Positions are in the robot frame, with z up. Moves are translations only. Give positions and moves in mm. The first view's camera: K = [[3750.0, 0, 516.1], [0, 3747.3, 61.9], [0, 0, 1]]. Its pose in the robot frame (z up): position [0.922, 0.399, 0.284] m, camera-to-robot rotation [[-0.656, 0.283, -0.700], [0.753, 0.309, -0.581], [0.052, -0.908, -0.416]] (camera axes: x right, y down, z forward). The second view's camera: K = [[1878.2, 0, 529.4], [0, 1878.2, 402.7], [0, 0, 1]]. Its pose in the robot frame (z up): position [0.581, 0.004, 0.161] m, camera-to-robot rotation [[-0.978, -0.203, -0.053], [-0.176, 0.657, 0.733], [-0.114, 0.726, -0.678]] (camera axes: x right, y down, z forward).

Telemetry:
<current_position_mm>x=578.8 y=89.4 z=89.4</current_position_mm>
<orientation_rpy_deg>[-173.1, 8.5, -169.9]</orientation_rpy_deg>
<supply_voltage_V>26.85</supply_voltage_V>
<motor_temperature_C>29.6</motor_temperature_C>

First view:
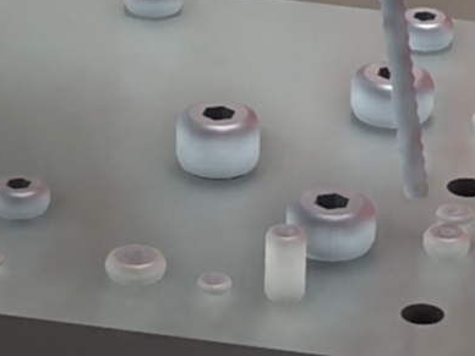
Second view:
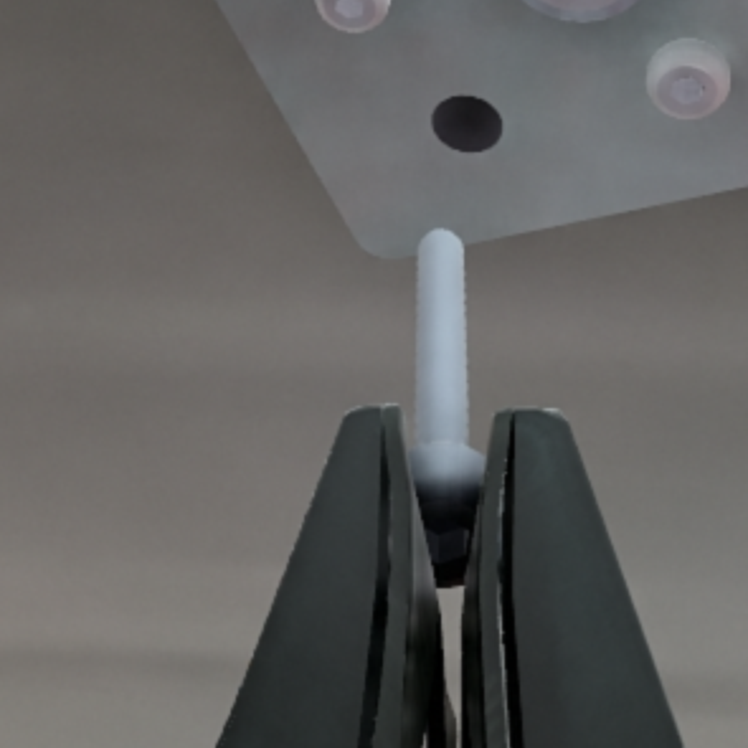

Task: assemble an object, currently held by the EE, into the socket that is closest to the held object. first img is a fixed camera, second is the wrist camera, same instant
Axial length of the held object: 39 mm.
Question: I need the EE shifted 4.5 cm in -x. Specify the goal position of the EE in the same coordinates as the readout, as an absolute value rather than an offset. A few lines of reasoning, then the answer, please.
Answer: Now at x=578.8 y=89.4 z=89.4
Move by x=-45.0 y=0.0 z=0.0
x: 578.8 - 45.0 = 533.8
y: 89.4 + 0.0 = 89.4
z: 89.4 + 0.0 = 89.4
Answer: x=533.8 y=89.4 z=89.4
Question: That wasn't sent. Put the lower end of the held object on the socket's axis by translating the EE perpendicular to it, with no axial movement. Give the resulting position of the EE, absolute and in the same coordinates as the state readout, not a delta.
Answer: x=578.8 y=91.4 z=89.4
